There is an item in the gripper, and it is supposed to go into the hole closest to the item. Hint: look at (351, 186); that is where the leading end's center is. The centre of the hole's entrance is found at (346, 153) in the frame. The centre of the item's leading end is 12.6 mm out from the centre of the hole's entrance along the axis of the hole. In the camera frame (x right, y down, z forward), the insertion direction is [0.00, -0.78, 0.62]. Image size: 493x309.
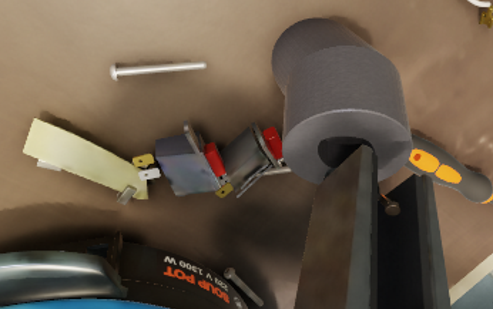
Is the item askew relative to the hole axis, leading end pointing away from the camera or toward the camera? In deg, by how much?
Away, 11°

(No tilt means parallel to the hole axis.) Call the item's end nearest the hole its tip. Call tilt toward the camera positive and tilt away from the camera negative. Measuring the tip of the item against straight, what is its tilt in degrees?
-11°
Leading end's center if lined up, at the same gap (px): (348, 181)

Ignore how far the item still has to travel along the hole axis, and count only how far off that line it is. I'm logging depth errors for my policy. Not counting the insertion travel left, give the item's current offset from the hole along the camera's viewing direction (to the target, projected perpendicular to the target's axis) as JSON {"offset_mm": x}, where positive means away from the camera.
{"offset_mm": 4.1}

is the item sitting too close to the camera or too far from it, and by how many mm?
too far from the camera, 4.1 mm
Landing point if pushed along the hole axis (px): (350, 159)
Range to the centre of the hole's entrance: 16.9 cm

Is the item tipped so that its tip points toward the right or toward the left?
Its tip points toward the right.

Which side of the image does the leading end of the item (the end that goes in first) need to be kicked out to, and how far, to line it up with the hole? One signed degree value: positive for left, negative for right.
4°
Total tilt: 11°
